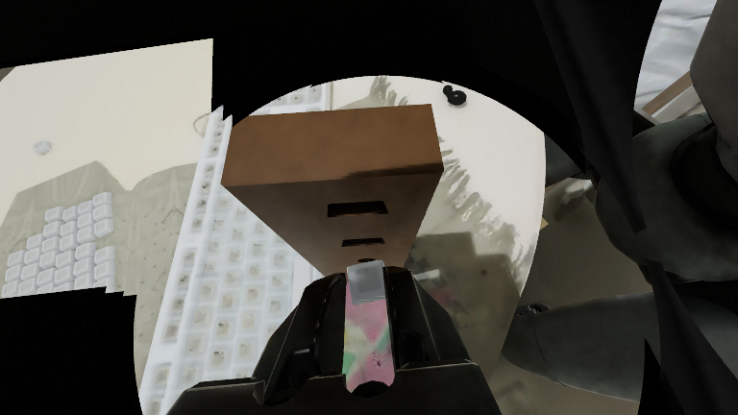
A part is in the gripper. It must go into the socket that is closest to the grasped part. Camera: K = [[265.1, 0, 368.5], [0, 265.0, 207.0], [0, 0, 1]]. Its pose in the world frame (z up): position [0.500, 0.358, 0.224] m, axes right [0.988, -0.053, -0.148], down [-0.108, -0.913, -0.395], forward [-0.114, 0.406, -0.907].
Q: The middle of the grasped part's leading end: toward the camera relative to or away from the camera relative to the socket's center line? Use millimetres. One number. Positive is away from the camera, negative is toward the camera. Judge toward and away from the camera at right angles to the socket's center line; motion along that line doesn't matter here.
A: 0.6
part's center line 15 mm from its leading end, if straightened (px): (366, 298)
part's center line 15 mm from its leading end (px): (371, 297)
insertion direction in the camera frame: [-0.05, -0.91, 0.41]
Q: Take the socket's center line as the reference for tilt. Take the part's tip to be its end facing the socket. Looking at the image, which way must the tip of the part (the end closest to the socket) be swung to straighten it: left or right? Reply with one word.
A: right
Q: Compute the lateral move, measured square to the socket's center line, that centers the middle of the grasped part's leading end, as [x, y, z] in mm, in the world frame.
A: [0.0, 0.0, 0.6]
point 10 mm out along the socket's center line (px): (364, 265)
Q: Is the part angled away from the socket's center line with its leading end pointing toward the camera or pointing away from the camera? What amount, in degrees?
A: away, 3°
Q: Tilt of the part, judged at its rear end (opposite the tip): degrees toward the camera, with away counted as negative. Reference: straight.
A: 3°
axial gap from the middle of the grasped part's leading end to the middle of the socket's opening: 8.3 mm
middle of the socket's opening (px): (363, 242)
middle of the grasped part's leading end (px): (364, 261)
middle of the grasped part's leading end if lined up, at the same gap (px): (364, 261)
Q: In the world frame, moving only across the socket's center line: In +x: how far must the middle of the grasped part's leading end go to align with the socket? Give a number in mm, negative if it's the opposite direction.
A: 0.0
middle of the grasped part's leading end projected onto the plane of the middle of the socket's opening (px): (363, 242)
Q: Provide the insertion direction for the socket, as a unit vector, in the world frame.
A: [0.00, 1.00, 0.00]
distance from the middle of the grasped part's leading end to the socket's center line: 0.6 mm
